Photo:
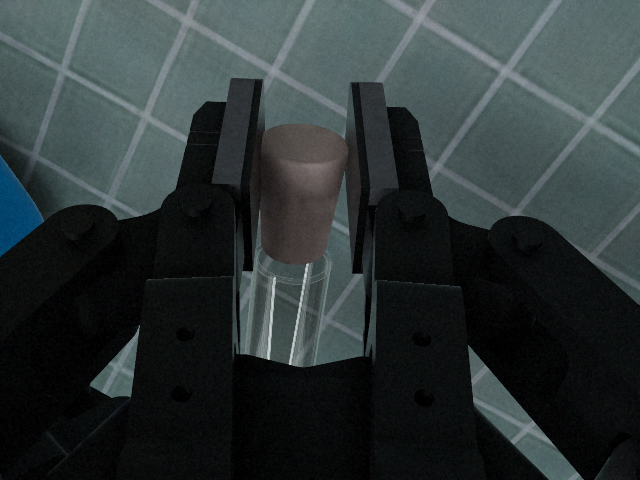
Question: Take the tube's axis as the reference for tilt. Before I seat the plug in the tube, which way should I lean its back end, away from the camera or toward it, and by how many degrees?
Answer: Away from the camera, by 3 degrees.

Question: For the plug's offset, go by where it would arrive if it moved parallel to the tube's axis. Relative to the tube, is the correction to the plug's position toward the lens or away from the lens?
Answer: Away from the lens
